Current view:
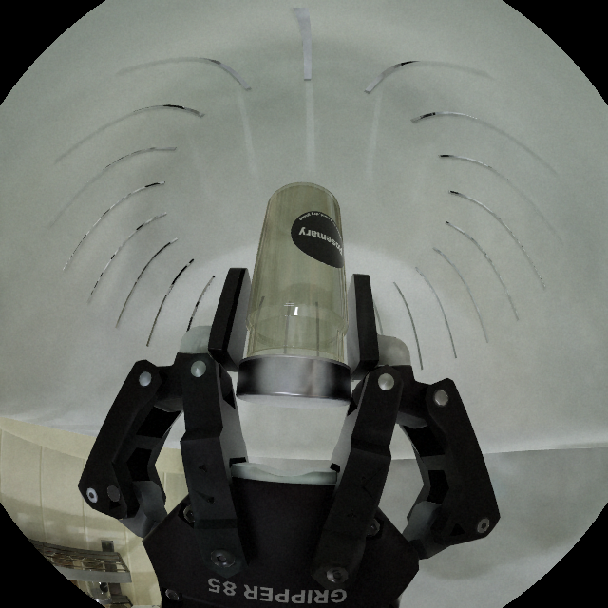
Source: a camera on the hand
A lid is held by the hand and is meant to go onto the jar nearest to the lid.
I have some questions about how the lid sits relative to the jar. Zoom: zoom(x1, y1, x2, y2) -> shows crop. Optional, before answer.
zoom(220, 280, 390, 450)
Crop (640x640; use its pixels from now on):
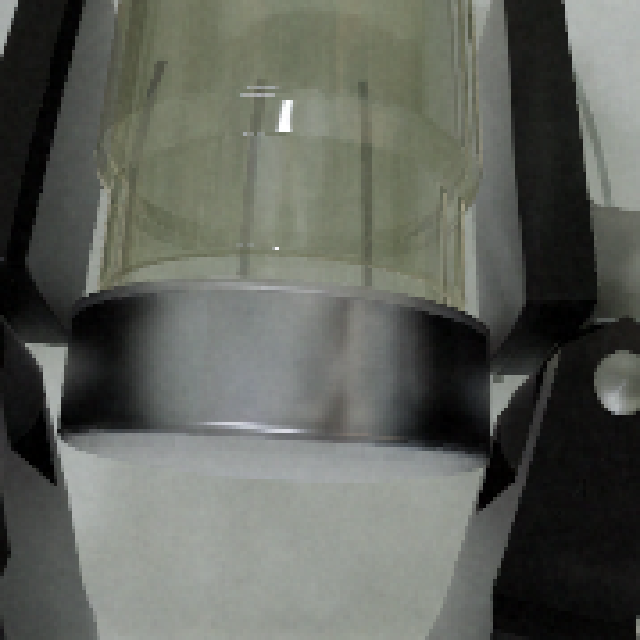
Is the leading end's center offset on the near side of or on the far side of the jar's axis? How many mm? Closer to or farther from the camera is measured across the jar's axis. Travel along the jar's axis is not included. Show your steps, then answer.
Leading end at (280, 336), jar at (281, 310)
Gap along the axis ≈ 2.3 mm
Pushed straight on, it lands at (281, 316)
Its miss has a component of 5.3 px to the far side
Scale that way ≈ 2.45 px/mm
Offset = 5.3 / 2.45 = 2.2 mm
Final answer: 2.2 mm to the far side
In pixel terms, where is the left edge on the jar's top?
(98, 298)
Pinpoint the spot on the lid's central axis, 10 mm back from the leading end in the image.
(275, 429)
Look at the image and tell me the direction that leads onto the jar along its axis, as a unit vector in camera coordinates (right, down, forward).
[0.04, -0.87, 0.48]
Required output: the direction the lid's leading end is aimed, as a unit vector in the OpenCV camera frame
[0.04, -0.88, 0.48]
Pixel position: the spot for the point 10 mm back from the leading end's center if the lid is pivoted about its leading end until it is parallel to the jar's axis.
(275, 429)
